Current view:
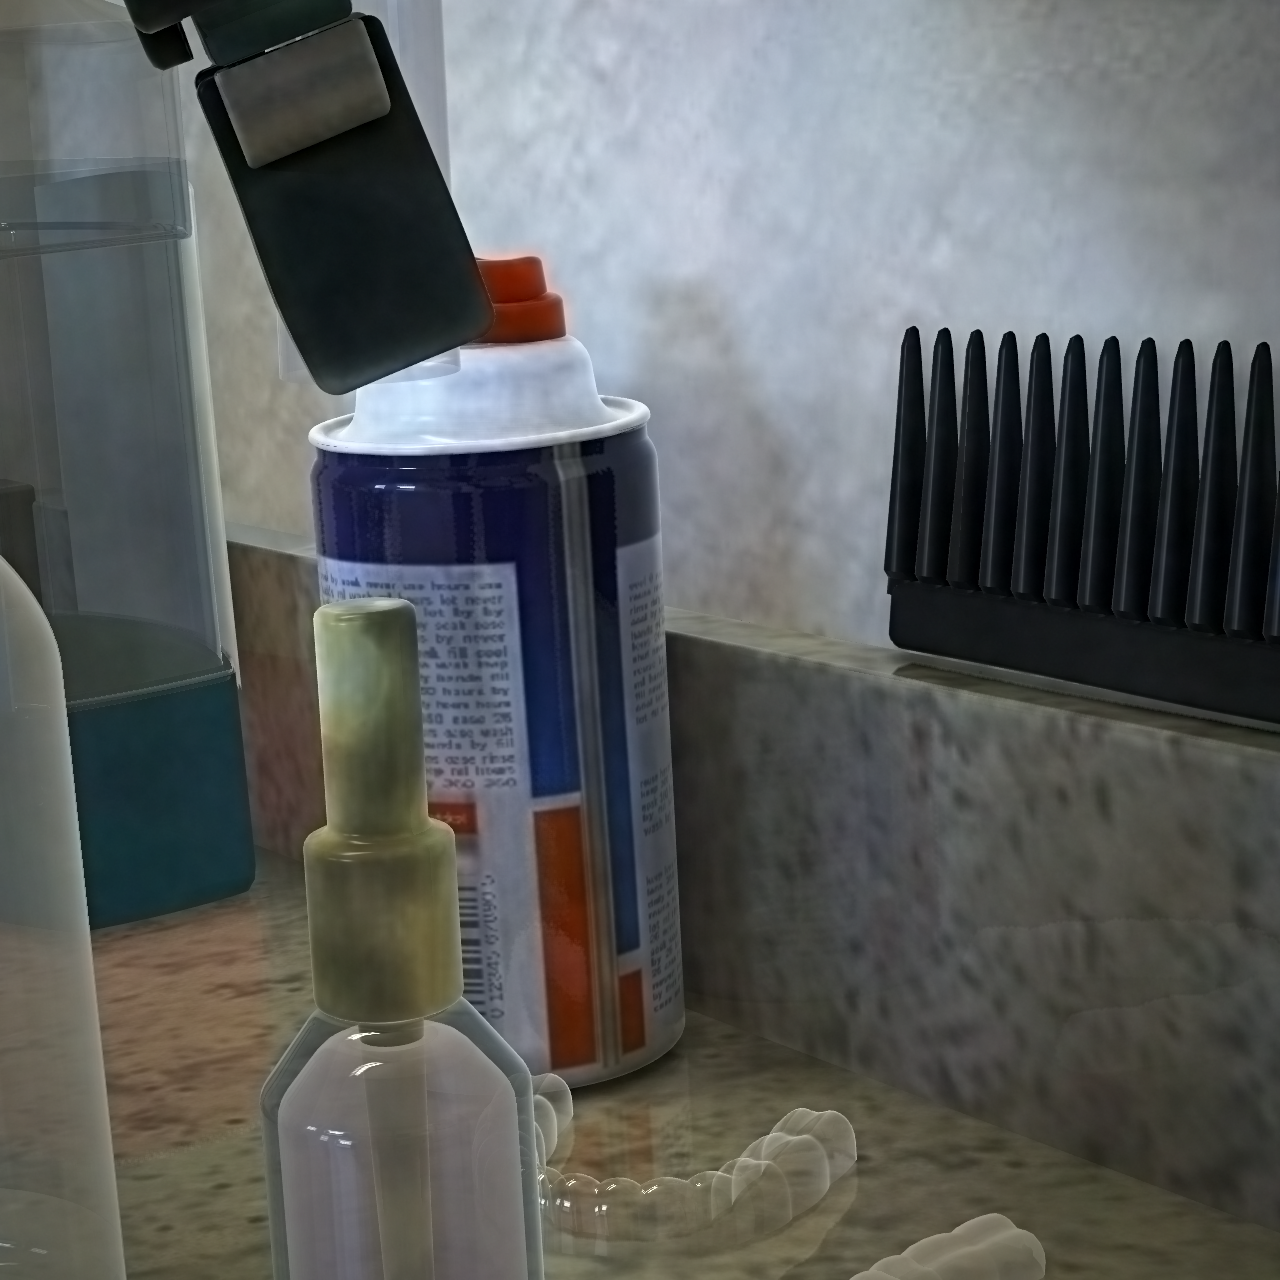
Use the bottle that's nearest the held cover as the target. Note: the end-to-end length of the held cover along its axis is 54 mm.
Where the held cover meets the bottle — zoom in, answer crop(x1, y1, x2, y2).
crop(150, 280, 590, 720)
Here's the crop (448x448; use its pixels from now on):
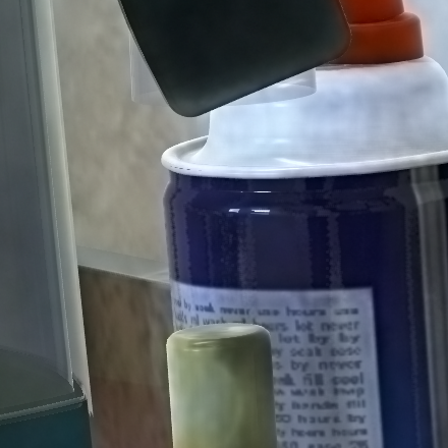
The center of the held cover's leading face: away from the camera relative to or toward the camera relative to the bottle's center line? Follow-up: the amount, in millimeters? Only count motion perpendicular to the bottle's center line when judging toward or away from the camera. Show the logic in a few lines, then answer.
Bottom at (224, 95), bottle at (217, 331)
Gap along the axis ≈ 26.7 mm
Pushed straight on, it lands at (242, 323)
Its miss has a component of 5.2 px away from the camera
Scale that way ≈ 1.59 px/mm
Offset = 5.2 / 1.59 = 3.3 mm
Answer: away, 3.3 mm
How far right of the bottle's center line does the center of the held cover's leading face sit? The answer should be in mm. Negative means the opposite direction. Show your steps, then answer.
Bottom at (224, 95), bottle at (217, 331)
Gap along the axis ≈ 26.7 mm
Pushed straight on, it lands at (242, 323)
Its miss has a component of 24.6 px right
Scale that way ≈ 8.7 px/mm
Offset = 24.6 / 8.7 = 2.8 mm
Answer: 2.8
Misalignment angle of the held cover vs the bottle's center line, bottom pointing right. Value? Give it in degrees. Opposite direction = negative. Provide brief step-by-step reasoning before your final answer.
Bottom at (224, 95)
10 mm back along its center line: (218, 7)
If it were straight, that would be at (217, 7)
The difference has a component of 1.3 px right
At about 8.85 px/mm, that's 1.3 / 8.85 = 0.1 mm
Its tail end leans asin(0.1 / 10) = 1° that way, so its bottom points left
Answer: -1
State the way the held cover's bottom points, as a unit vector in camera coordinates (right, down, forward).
[0.04, 0.98, 0.21]
